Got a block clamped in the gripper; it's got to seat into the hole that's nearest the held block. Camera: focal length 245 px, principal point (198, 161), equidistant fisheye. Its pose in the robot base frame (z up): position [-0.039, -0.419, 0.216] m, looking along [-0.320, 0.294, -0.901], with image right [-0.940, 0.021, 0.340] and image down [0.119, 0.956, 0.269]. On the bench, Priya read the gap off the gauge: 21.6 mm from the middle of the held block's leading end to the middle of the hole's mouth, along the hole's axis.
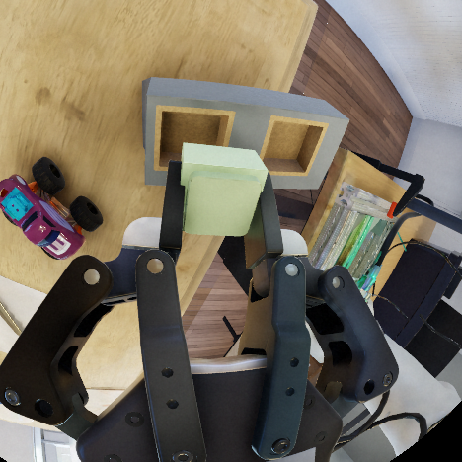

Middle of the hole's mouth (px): (192, 142)
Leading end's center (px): (214, 178)
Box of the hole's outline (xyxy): [158, 110, 229, 169]
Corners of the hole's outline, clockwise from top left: (162, 110), (229, 115), (218, 169), (158, 166)
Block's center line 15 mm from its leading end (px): (218, 196)
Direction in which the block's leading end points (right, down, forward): [-0.06, -0.43, 0.90]
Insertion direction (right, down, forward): [-0.10, -0.58, 0.81]
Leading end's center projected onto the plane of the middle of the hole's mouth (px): (207, 152)
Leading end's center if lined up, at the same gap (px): (196, 167)
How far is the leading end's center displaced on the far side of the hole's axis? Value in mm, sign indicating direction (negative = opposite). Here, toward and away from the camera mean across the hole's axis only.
8.0
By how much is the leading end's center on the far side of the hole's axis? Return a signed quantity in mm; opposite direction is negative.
8.0
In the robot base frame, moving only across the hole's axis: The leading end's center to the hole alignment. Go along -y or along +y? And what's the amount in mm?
6.2 mm -y
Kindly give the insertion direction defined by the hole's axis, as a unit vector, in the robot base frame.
[-0.23, -0.32, -0.92]
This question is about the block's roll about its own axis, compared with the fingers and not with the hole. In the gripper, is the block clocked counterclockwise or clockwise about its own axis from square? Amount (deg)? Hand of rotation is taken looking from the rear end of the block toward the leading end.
1.3° counterclockwise
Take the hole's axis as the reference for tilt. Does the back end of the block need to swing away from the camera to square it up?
Yes
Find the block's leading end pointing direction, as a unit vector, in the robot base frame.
[-0.29, -0.15, -0.95]
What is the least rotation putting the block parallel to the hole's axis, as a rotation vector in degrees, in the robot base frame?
[-9, -3, 3]
